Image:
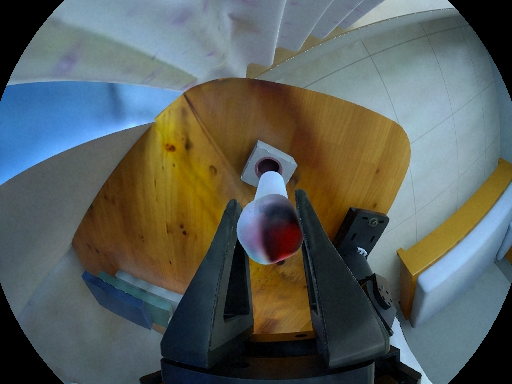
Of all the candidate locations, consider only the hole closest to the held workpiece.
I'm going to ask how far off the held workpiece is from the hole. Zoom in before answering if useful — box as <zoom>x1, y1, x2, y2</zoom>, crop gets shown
<zoom>190, 130, 320, 260</zoom>
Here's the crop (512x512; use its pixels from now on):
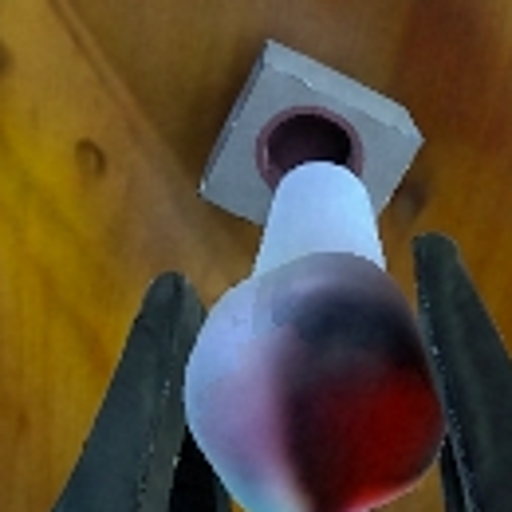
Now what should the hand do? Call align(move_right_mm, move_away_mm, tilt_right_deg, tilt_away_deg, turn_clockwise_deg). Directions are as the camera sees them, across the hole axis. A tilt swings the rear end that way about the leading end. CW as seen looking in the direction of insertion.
align(-2.2, -5.1, 1, 10, 0)
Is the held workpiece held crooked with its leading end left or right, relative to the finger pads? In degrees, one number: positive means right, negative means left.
-2
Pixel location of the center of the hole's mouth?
(309, 156)
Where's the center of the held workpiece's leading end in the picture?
(322, 207)
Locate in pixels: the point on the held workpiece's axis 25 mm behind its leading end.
(323, 234)
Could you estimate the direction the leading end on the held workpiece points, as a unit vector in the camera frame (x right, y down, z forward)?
[0.08, -0.29, 0.96]
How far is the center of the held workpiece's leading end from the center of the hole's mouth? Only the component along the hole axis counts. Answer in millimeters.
Can't tell exactly at this size: roughly 10 to 31 mm. A closer look would settle it.
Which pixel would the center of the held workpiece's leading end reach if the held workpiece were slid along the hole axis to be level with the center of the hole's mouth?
(318, 172)
